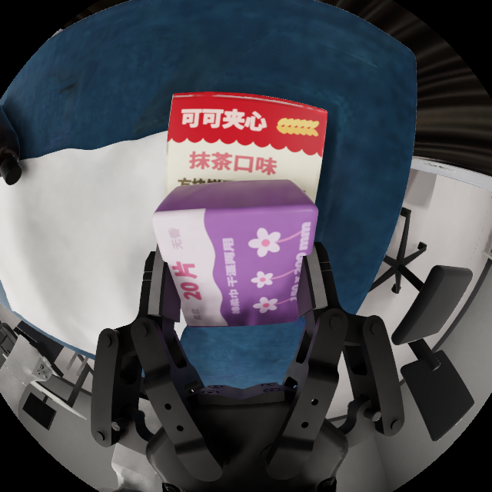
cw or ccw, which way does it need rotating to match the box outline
cw

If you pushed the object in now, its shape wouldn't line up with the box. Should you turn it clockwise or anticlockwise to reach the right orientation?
Turn it clockwise.

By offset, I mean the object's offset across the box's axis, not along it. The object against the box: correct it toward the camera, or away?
toward the camera

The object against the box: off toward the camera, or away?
away

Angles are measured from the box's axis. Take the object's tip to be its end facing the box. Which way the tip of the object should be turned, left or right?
It should be turned to the right.

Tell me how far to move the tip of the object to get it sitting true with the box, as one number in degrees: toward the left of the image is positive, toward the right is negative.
-1.7°

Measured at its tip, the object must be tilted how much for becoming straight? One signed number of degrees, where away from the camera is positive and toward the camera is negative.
+7.3°

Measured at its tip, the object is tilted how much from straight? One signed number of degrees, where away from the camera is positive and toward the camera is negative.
-7.3°
